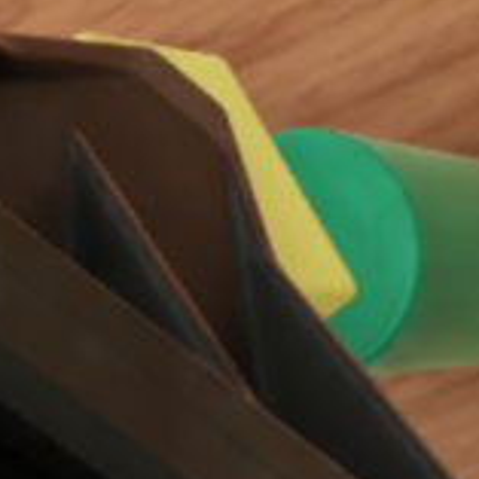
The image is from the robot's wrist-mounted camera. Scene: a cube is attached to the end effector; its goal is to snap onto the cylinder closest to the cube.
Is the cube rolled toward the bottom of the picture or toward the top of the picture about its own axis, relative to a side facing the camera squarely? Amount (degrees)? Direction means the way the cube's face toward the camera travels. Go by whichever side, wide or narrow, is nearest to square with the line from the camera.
Up, 32°
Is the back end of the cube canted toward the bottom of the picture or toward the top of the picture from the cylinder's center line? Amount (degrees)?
Down, 1°
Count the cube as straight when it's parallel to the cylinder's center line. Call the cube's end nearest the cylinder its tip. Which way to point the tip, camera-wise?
Away from the camera.
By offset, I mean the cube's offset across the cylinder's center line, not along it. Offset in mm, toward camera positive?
-3.0 mm
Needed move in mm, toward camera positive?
3.0 mm
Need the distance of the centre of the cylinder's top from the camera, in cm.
23.6 cm
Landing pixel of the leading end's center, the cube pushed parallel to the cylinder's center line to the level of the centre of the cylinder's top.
(279, 247)
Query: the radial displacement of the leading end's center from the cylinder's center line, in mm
3.0 mm
